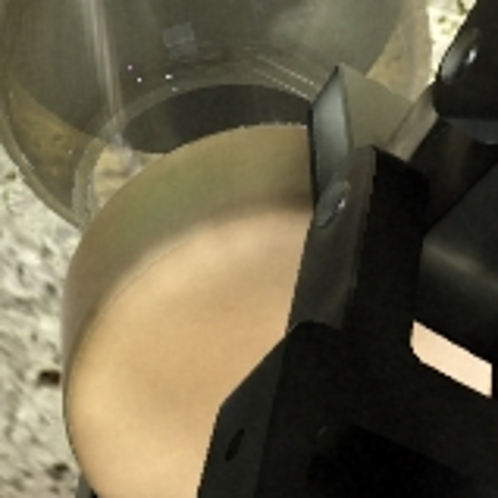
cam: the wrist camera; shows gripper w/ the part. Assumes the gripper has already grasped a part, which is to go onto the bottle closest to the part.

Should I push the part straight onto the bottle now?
No. Tilt the part's tail end 3° left and 12° farther from the camera, pivoting on its leading end. Shift the part 2.5 mm left and 1.0 mm closer to the camera. Then guide it straight on.
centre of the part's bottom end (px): x=263, y=300
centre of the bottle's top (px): x=228, y=197
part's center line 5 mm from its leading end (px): x=269, y=323
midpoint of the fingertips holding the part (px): x=277, y=292
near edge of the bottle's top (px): x=208, y=72
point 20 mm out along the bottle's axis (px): x=243, y=303
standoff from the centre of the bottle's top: 19.2 mm
